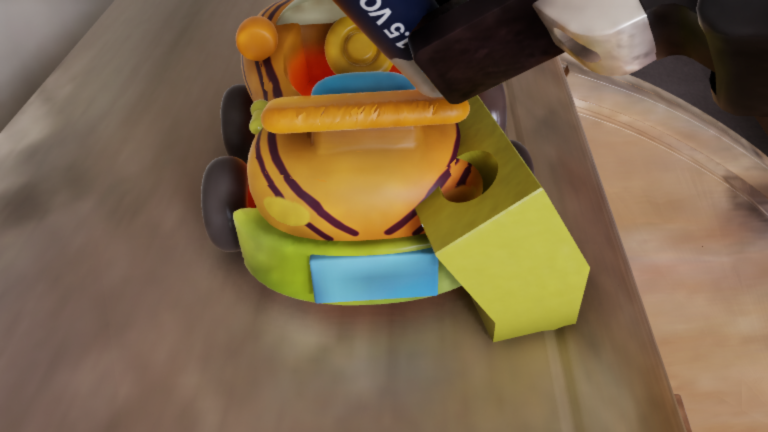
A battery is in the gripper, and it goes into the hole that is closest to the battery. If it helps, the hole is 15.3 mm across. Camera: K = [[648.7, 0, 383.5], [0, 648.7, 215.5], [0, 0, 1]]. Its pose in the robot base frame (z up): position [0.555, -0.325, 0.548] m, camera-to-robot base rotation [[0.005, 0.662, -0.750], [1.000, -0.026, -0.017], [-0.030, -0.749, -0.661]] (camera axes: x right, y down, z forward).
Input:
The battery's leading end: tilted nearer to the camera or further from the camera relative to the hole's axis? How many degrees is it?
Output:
17 degrees further
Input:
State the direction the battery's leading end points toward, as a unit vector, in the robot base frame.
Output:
[-0.43, 0.45, -0.78]
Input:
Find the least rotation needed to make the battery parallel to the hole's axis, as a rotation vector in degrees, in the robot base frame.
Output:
[-1, -16, -8]
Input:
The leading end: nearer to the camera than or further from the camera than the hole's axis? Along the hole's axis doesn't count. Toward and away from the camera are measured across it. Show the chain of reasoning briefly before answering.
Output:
Leading end at (444, 71), hole at (467, 176)
Gap along the axis ≈ 23.6 mm
Pushed straight in, it lands at (487, 138)
Its miss has a component of 19.7 px further from the camera
Scale that way ≈ 2.84 px/mm
Offset = 19.7 / 2.84 = 6.9 mm
=> further
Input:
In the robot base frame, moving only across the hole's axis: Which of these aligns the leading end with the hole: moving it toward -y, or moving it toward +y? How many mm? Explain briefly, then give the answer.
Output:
Move to the right ≈ -8.8 mm, along [-0.23, 0.84, 0.50]
Move further from the camera ≈ -7.0 mm, along [-0.96, -0.27, 0.00]
y: -8.8 × 0.84 + -7.0 × -0.27 = -5.5 mm
=> 5.5 mm -y
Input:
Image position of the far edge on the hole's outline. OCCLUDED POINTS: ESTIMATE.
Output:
(456, 157)
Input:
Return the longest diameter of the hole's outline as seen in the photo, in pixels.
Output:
65
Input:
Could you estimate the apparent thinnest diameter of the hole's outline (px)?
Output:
44
